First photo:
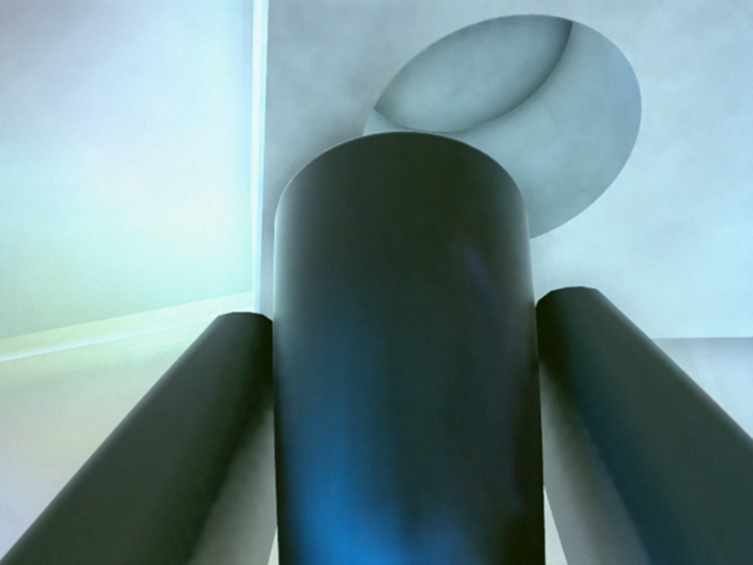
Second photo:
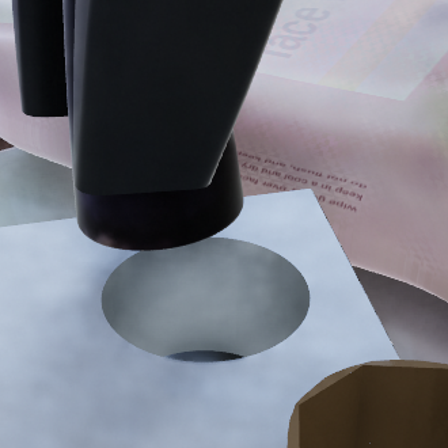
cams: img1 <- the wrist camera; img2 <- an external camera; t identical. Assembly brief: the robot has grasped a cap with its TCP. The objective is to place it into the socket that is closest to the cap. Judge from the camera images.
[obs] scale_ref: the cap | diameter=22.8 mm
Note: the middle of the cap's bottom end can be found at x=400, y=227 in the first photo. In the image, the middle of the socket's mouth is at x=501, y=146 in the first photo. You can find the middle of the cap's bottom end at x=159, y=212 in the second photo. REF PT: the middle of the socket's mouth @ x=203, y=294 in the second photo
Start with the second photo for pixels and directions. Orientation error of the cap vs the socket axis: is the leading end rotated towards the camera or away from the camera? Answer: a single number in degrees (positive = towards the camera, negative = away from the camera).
6

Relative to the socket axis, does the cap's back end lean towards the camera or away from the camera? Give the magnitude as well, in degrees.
6° away

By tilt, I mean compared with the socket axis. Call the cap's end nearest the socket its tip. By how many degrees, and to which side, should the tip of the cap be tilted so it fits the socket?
4° to the left

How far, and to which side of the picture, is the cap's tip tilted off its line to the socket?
4° to the right

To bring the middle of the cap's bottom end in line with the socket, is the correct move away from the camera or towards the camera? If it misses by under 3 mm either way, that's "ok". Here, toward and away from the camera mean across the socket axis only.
Towards

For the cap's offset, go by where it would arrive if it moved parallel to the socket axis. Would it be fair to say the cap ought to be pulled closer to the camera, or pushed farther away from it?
pulled

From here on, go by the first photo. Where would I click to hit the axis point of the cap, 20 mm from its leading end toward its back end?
x=406, y=415

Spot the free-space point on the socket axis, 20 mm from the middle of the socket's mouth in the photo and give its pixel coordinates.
x=559, y=298

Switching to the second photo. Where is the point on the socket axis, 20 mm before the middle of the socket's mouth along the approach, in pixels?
x=201, y=165

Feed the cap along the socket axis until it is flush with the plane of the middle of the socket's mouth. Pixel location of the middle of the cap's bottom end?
x=161, y=254

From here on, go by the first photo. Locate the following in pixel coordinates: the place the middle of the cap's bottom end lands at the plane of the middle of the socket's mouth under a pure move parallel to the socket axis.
x=390, y=178

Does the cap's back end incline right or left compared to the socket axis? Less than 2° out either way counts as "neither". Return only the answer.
Left

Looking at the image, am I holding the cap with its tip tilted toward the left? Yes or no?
No
